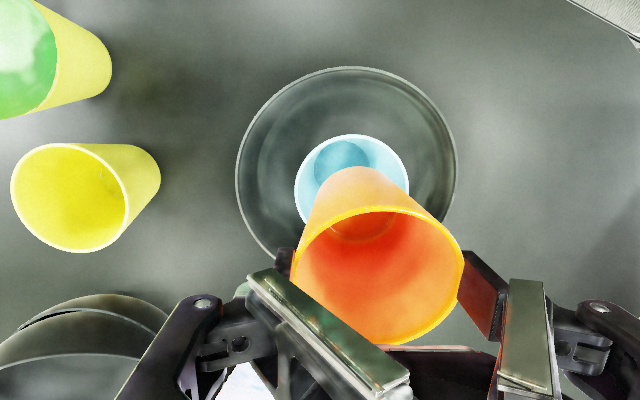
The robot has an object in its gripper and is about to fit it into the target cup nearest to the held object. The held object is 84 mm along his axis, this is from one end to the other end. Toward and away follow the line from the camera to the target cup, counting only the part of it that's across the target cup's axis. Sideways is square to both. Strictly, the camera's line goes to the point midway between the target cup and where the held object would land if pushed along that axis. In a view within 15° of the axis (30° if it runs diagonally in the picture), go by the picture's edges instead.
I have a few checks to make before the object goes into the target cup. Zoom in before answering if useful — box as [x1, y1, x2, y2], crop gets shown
[230, 70, 500, 340]
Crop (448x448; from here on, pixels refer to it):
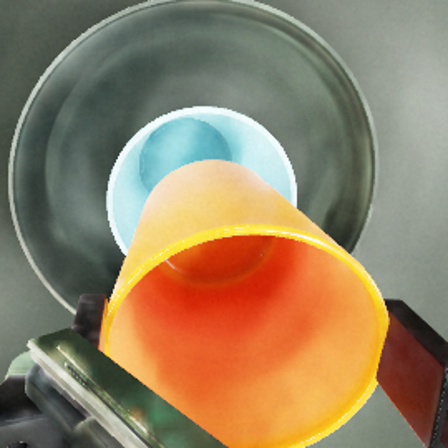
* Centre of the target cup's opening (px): (202, 203)
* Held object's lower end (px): (210, 223)
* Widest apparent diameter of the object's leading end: 138 px
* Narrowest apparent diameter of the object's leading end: 122 px
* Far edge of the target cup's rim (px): (234, 279)
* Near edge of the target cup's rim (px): (167, 121)
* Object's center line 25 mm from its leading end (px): (217, 252)
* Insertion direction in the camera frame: [-0.03, -0.28, 0.96]
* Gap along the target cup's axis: 8 mm
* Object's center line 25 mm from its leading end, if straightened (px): (218, 244)
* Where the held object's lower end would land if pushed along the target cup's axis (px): (207, 217)

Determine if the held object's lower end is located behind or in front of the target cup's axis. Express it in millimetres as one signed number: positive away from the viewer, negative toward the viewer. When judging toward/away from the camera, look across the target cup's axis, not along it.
6

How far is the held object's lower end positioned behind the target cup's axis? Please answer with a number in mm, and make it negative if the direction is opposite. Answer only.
6

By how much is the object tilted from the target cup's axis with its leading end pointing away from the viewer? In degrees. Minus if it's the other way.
-7

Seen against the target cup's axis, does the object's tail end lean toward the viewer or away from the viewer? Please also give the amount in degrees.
Away, 7 deg

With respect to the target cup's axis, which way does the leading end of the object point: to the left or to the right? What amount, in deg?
Right, 4 deg

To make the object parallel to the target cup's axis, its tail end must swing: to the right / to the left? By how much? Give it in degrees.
Right, 4 deg
